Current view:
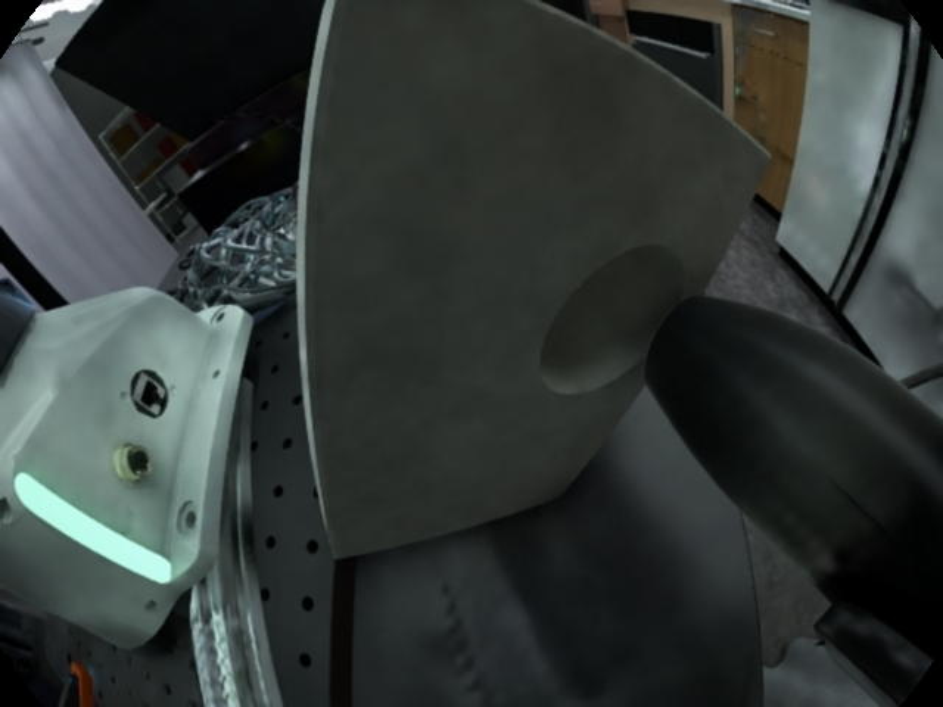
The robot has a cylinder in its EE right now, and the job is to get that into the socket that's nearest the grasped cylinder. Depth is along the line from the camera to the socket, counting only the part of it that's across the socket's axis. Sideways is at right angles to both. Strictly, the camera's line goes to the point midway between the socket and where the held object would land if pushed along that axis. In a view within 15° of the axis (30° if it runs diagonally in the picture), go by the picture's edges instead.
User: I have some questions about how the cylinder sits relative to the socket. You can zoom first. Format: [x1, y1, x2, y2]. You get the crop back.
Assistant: [413, 177, 943, 707]
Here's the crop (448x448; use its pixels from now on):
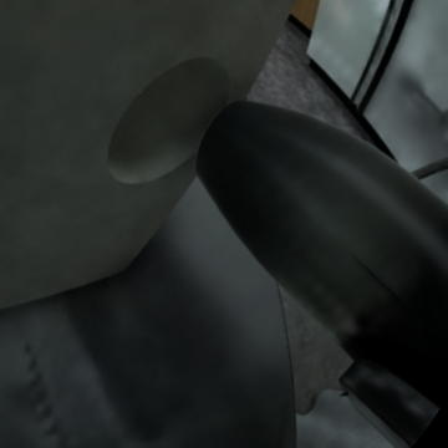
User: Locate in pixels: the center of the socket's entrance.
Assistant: (174,127)
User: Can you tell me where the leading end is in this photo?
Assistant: (221,138)
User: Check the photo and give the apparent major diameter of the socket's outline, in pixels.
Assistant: 156
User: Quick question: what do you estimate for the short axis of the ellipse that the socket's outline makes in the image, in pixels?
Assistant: 80
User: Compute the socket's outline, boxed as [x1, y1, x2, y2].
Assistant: [107, 57, 229, 183]
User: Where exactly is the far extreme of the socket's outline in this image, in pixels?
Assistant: (199,148)
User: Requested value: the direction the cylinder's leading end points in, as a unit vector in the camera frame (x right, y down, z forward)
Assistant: [-0.45, -0.50, 0.74]
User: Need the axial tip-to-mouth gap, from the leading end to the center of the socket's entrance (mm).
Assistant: 4
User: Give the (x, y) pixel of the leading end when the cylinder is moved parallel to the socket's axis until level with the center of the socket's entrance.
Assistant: (211,129)
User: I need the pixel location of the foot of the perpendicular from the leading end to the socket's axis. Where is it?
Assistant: (185,138)
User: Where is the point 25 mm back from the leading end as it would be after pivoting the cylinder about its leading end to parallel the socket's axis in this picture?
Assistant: (281,203)
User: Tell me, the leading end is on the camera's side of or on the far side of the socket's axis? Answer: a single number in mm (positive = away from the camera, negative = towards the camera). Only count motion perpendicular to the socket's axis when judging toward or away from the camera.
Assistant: 17
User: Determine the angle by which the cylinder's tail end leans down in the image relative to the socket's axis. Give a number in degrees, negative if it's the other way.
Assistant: -10
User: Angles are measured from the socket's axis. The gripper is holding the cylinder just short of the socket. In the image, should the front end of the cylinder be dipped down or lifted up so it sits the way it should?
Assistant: up
